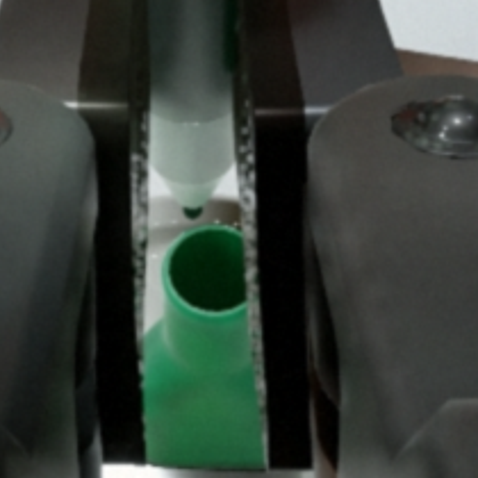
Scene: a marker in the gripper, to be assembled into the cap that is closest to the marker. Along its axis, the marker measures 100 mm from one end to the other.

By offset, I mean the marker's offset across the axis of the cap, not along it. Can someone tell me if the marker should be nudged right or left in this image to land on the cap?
It should be nudged right.
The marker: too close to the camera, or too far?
Too close
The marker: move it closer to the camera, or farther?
Farther
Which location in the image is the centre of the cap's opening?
(214, 269)
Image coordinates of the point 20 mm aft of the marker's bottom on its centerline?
(191, 103)
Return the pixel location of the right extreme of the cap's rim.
(260, 270)
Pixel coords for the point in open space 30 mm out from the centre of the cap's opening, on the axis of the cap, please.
(218, 107)
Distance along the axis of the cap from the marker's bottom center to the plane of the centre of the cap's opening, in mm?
14 mm
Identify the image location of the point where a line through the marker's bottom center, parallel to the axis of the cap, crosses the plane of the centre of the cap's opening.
(192, 288)
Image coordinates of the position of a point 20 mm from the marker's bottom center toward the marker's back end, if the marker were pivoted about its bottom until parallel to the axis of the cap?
(192, 101)
